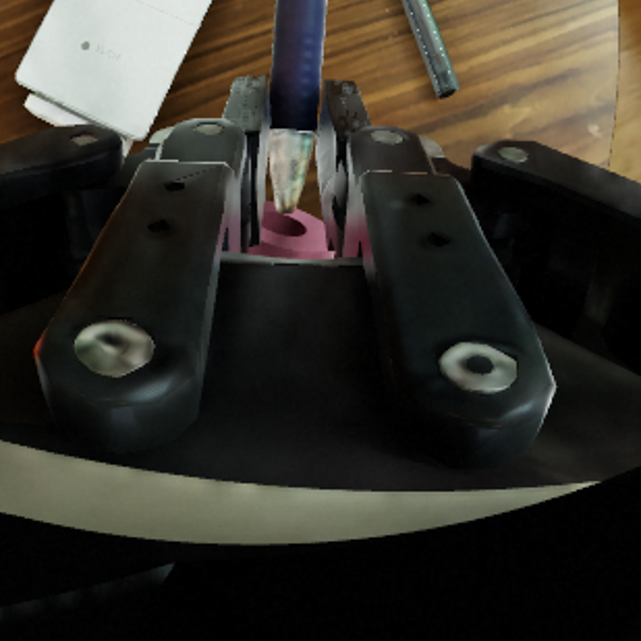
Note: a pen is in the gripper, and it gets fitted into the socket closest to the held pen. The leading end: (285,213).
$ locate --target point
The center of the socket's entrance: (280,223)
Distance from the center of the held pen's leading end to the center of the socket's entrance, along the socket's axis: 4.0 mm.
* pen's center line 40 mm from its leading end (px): (299,29)
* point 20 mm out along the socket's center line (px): (306,141)
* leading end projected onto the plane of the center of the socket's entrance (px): (280,229)
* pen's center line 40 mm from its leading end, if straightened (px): (340,37)
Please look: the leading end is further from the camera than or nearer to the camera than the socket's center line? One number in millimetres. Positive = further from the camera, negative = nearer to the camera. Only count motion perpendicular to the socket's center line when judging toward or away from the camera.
-3.4
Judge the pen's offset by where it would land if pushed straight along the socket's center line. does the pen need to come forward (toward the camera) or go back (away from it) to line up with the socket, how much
back, 3.4 mm
